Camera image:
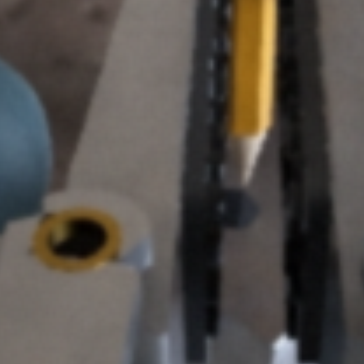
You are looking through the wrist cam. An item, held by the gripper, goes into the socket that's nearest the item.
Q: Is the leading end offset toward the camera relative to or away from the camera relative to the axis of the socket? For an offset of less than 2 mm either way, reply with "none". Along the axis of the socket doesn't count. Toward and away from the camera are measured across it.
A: away

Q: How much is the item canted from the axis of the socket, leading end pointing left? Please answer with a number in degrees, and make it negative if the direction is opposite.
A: -5.2

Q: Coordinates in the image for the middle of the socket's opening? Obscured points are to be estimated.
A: [226, 207]

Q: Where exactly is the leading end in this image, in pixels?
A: [243, 186]

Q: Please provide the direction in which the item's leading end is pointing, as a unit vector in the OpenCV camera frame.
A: [-0.03, 0.87, 0.48]

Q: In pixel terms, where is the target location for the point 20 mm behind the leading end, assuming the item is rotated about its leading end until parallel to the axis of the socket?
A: [258, 83]

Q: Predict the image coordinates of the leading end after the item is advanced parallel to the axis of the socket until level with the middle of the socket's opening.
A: [241, 199]
